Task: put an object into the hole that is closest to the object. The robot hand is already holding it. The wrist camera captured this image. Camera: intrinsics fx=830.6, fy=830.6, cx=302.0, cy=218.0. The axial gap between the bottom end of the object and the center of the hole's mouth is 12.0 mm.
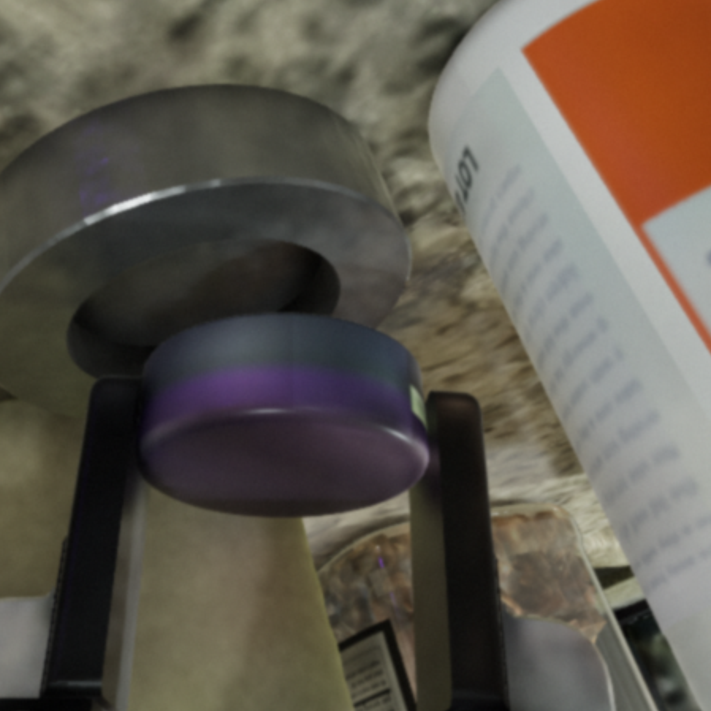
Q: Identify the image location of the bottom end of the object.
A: (282, 380)
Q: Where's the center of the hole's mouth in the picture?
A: (208, 322)
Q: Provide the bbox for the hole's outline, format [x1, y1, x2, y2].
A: [66, 238, 340, 389]
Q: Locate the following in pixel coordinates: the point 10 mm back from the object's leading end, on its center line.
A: (281, 447)
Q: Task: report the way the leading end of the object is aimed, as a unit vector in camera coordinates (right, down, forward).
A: [0.00, -0.80, 0.60]
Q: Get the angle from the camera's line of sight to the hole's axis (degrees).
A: 61
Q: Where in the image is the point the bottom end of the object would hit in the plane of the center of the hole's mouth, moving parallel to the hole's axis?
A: (262, 310)
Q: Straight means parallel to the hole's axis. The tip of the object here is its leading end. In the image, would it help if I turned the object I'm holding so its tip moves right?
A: No
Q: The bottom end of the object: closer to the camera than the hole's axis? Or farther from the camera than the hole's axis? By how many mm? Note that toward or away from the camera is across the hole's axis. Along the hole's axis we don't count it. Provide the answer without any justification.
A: 1 mm farther
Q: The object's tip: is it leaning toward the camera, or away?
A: away
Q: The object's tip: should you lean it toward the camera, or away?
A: toward
